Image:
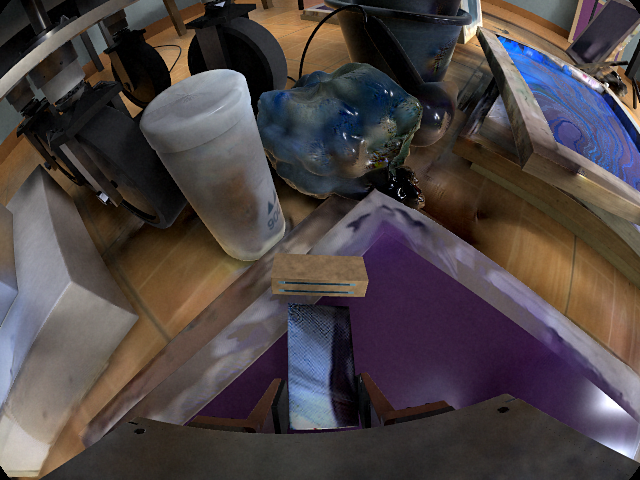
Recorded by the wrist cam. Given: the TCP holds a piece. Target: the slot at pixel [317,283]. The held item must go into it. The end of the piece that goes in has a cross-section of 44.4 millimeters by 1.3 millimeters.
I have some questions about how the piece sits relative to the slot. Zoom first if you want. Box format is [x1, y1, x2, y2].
[170, 210, 420, 460]
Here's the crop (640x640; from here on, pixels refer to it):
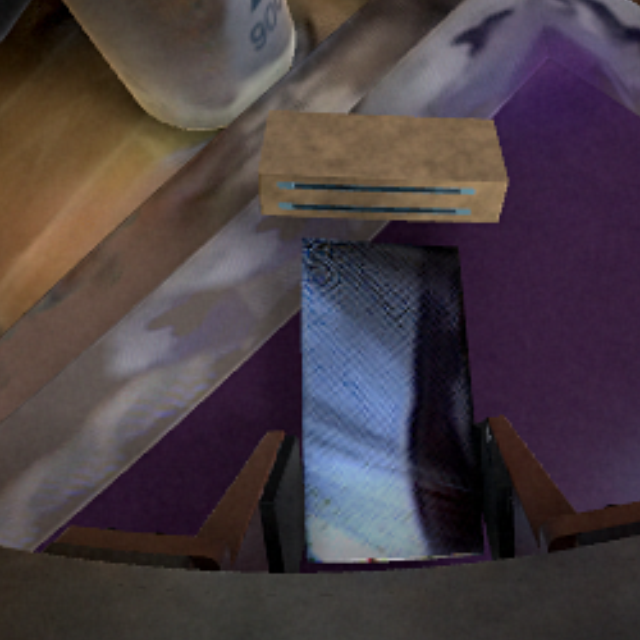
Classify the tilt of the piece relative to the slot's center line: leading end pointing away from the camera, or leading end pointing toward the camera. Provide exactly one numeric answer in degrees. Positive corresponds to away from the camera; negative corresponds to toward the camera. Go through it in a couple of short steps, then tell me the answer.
If it were straight, the piece would be seen about 47° from end-on
It's seen about 59° from end-on
Its tail end leans 59 - 47 = 12° away from the camera, so its leading end points toward the camera
So: -12
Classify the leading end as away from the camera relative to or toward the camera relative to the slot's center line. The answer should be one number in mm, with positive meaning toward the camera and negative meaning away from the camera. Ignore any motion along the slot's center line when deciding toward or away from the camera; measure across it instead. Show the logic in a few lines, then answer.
Leading end at (380, 241), slot at (377, 189)
Gap along the axis ≈ 3.3 mm
Pushed straight in, it lands at (380, 232)
Its miss has a component of 43.9 px away from the camera
Scale that way ≈ 2.58 px/mm
Offset = 43.9 / 2.58 = 17.0 mm
So: -17.0
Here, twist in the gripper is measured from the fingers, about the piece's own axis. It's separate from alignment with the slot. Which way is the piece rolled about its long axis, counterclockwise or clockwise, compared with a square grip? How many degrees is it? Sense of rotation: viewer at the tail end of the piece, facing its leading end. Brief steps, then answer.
Across its leading end, its midline runs from (301, 237) to (457, 243)
Square in the fingers, that would run from (301, 245) to (459, 235)
So it's rolled about 11° clockwise
So: 11° clockwise
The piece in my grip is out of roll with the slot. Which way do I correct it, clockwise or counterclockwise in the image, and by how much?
Counterclockwise, by 4°.
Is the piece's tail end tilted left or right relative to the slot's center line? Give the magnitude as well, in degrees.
1° right
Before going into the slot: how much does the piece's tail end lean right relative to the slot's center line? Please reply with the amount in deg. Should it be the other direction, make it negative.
1
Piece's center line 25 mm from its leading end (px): (385, 322)
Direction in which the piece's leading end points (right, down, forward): [-0.05, -0.71, 0.70]
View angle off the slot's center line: 43°
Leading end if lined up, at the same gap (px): (377, 197)
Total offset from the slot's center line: 17.0 mm
